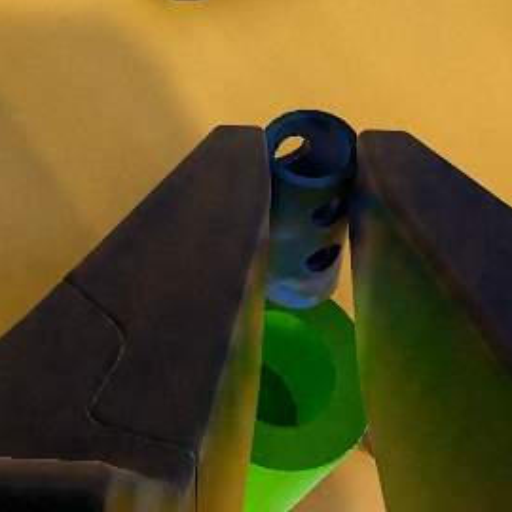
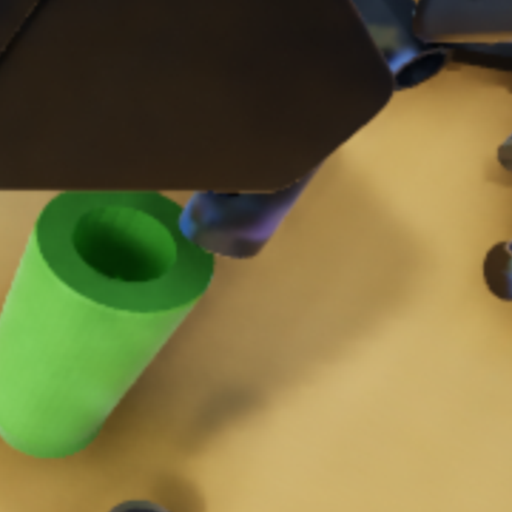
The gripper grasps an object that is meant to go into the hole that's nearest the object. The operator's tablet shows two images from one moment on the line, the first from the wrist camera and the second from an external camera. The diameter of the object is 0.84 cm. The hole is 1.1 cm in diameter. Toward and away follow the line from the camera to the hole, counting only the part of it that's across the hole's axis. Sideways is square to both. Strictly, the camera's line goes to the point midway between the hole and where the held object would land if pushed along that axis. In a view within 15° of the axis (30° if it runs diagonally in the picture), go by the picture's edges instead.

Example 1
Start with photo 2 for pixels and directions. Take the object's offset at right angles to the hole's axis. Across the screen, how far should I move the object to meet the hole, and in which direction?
7.6 mm to the left
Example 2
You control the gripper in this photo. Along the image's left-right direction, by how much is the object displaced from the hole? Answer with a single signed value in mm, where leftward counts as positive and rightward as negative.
-7.6 mm
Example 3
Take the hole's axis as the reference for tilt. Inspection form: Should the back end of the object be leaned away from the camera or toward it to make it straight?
The back end should be leaned 16° toward the camera.
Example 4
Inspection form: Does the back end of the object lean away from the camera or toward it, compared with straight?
The back end leans 16° away from the camera.
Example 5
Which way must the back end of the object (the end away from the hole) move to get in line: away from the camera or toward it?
Toward it
